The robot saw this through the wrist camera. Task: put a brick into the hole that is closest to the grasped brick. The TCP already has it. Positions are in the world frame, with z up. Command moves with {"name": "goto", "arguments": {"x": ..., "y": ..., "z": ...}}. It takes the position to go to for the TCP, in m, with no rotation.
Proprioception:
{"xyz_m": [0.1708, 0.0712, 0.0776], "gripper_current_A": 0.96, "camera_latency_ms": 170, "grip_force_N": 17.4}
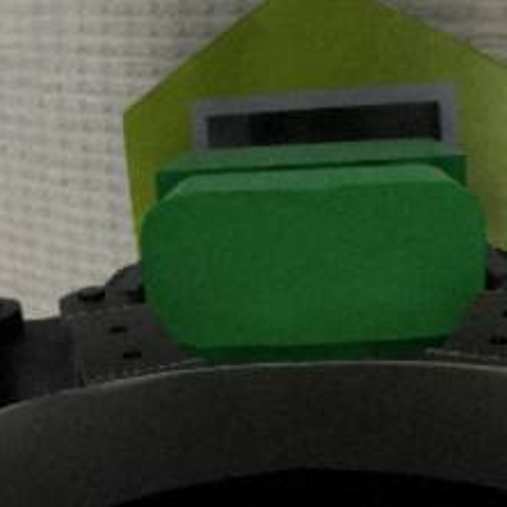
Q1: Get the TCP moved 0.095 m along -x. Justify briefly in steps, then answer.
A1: Now at [0.1708, 0.0712, 0.0776]
Move by [-0.0950, 0.0000, 0.0000]
x: 0.1708 - 0.0950 = 0.0758
y: 0.0712 + 0.0000 = 0.0712
z: 0.0776 + 0.0000 = 0.0776
So: {"name": "goto", "arguments": {"x": 0.0758, "y": 0.0712, "z": 0.0776}}
